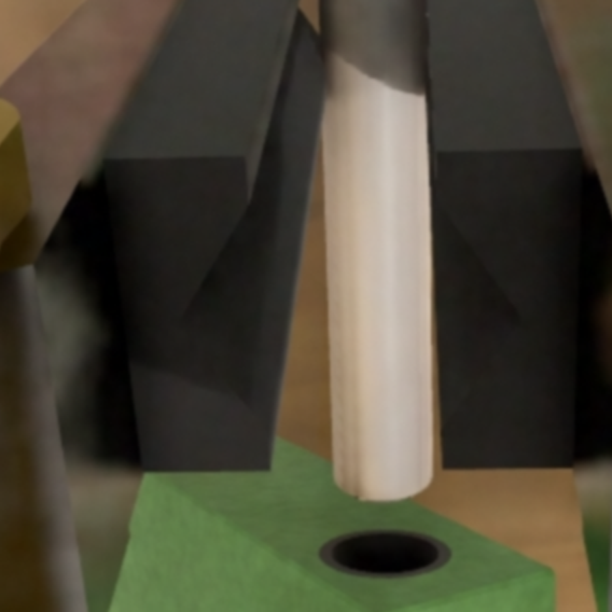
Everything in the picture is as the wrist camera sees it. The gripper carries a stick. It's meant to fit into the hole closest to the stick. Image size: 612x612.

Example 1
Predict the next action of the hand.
Swing the stick's tail end 12.5° further from the camera, pivoting on its leading end. Shift the stick 3.9 mm nearer to the camera. Then guide it straight in.

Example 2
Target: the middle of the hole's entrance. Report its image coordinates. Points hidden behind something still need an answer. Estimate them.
[384, 552]

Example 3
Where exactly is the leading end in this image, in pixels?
[383, 479]

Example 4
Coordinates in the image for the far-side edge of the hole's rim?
[384, 533]

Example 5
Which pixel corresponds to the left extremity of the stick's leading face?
[333, 480]

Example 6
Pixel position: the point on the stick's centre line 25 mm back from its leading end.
[378, 268]

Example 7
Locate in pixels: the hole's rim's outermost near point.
[385, 573]

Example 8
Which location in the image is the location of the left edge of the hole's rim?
[330, 552]

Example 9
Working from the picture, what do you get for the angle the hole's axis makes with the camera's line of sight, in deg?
69.7

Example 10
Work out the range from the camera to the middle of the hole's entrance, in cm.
14.7 cm

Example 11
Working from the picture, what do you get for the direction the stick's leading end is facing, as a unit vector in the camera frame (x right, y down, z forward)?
[0.03, 0.97, 0.26]

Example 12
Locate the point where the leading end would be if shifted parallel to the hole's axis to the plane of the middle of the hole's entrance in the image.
[383, 539]
